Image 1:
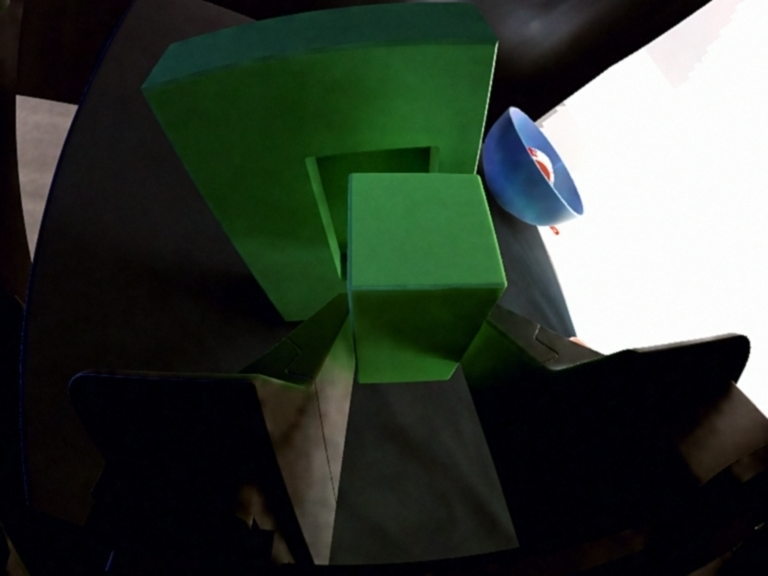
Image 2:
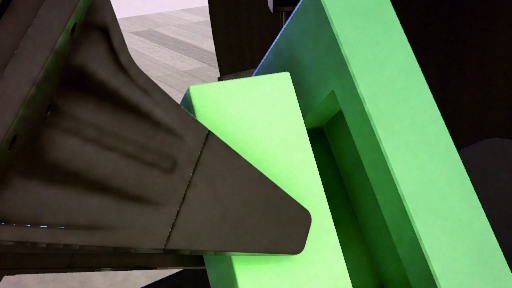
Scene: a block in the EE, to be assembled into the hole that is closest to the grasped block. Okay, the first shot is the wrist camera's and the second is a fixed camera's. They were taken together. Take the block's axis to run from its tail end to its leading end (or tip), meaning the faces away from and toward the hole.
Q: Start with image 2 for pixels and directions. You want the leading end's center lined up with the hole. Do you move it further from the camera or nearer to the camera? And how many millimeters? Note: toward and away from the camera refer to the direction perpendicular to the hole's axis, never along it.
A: 5.3 mm further
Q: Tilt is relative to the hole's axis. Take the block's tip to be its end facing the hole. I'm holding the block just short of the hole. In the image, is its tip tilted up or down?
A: Down
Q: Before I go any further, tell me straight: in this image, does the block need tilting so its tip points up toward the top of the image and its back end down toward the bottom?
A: Yes
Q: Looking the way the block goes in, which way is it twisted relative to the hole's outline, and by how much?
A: Clockwise, 4.7°
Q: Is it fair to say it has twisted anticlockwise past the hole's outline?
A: No
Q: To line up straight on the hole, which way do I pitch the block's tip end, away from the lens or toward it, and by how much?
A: Away from the lens, 1.6°
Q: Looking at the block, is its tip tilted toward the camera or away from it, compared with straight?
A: toward
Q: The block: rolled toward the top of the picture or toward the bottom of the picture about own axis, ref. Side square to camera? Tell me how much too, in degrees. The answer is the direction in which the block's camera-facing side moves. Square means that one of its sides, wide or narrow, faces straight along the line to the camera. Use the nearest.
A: 6.3° up
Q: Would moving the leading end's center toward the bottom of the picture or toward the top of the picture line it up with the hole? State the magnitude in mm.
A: 10.1 mm down
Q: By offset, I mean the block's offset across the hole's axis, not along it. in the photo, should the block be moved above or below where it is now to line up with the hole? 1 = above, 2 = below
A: 2
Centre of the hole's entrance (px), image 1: (379, 227)
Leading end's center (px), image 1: (405, 250)
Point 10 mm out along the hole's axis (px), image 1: (381, 253)
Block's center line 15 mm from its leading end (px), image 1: (409, 299)
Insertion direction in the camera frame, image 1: [-0.07, -0.88, 0.46]
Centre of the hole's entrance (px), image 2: (347, 210)
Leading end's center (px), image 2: (300, 187)
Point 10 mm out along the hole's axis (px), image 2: (318, 219)
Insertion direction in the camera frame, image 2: [0.90, -0.20, 0.39]
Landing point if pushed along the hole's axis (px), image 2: (346, 175)
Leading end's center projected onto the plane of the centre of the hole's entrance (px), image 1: (400, 206)
